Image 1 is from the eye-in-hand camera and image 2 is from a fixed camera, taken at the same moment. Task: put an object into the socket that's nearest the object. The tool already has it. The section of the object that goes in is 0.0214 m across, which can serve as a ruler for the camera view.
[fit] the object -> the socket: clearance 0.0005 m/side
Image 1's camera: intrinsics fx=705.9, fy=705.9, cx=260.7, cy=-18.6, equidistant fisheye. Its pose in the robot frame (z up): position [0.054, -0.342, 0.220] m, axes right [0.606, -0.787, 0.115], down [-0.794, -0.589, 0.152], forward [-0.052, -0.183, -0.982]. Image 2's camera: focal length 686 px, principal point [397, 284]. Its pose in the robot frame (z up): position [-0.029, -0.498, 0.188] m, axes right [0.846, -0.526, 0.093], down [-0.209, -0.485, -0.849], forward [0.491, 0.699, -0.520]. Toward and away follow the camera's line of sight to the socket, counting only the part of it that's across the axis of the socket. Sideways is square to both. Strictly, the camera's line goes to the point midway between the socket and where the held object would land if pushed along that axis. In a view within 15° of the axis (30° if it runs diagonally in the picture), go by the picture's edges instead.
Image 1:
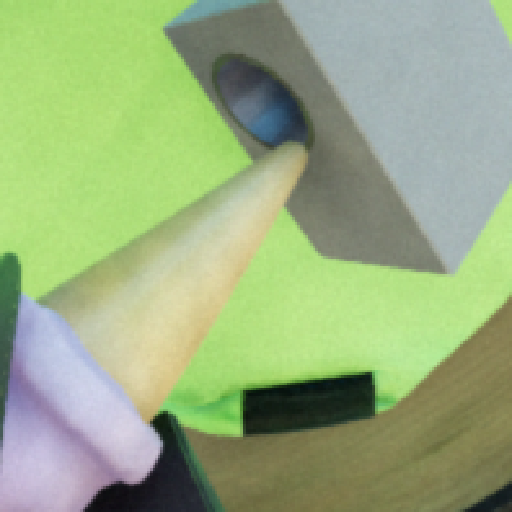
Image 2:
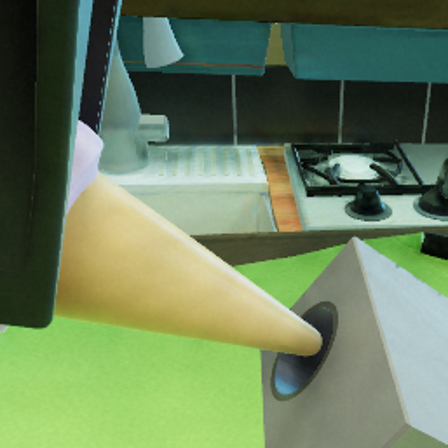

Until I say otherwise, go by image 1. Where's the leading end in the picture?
[301, 146]

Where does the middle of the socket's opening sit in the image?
[261, 106]

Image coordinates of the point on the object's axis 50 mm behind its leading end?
[113, 337]

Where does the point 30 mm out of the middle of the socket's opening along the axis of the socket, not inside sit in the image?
[156, 208]

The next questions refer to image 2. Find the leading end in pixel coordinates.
[319, 346]

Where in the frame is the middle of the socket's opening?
[303, 349]

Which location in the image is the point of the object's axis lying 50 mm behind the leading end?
[92, 251]

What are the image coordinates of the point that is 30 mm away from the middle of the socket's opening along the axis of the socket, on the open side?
[190, 288]

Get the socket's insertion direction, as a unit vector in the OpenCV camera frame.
[0.74, 0.48, 0.48]

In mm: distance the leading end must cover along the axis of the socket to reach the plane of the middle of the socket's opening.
2 mm

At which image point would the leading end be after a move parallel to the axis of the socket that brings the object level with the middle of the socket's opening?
[327, 350]

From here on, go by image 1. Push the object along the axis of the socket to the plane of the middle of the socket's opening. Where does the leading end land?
[307, 139]

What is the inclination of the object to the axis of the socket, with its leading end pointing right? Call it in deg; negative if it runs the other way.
0

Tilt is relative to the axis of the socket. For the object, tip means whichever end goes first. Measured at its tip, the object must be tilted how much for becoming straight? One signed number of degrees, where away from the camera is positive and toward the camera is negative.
+6°

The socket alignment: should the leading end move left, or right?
left

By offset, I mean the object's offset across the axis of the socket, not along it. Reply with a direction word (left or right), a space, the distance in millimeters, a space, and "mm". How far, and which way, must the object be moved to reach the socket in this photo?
left 11 mm
